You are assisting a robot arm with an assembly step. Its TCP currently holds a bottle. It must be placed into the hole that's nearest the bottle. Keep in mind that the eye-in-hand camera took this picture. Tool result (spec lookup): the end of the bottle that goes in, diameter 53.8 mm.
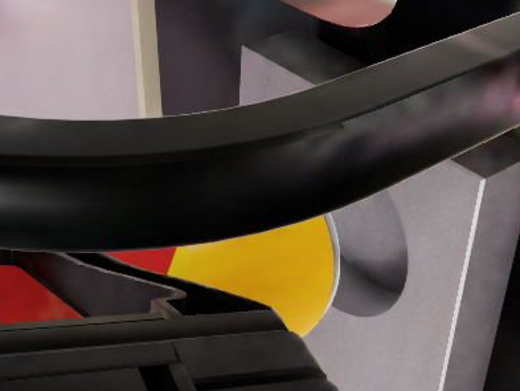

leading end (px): [270, 241]
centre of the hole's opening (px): [337, 229]
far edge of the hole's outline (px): [288, 252]
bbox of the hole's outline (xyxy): [274, 140, 407, 317]
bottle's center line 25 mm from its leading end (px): [201, 265]
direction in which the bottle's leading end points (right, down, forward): [0.64, -0.20, 0.74]
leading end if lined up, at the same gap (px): [261, 266]
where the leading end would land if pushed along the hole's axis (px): [347, 205]
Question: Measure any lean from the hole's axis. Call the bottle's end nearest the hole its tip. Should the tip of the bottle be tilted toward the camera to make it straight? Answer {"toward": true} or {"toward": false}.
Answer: {"toward": true}
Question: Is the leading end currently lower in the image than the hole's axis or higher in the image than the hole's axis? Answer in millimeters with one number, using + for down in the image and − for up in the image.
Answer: -5.1
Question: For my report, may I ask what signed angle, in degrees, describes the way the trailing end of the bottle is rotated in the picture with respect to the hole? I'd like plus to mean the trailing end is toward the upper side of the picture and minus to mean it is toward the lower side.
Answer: +4°
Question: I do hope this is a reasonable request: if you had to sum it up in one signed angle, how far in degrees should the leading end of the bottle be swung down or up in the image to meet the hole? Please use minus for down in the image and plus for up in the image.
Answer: +4°
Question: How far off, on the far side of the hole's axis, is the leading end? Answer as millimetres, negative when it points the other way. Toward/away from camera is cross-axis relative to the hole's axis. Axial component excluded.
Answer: -9.3
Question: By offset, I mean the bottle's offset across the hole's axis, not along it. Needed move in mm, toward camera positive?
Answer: -9.3 mm
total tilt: 11 degrees
